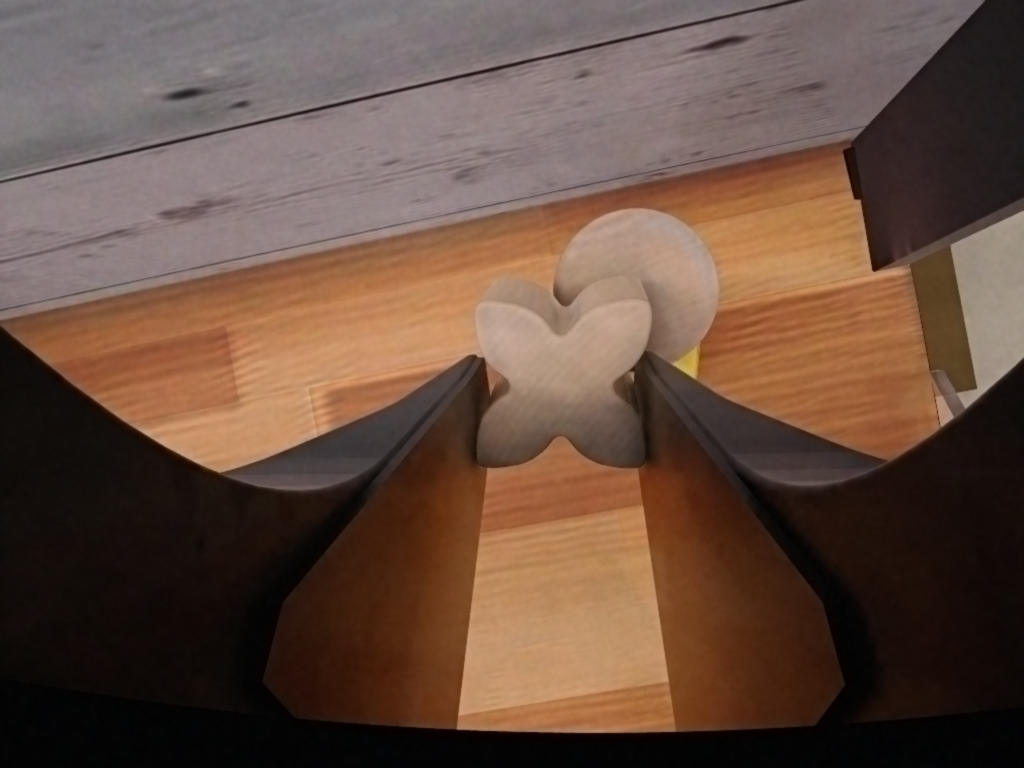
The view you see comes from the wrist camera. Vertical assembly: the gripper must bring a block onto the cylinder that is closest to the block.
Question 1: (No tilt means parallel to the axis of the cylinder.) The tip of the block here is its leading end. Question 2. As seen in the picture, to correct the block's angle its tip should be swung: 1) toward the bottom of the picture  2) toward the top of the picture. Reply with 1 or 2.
1
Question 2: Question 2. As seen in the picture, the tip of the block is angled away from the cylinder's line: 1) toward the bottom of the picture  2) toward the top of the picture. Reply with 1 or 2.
2
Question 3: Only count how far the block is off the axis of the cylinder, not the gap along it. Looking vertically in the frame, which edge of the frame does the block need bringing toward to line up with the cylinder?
The top edge
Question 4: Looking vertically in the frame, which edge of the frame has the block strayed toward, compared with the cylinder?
The bottom edge
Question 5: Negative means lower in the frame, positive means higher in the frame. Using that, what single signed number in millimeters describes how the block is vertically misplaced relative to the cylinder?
-10.4 mm
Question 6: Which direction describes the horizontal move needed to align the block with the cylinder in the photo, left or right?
Right
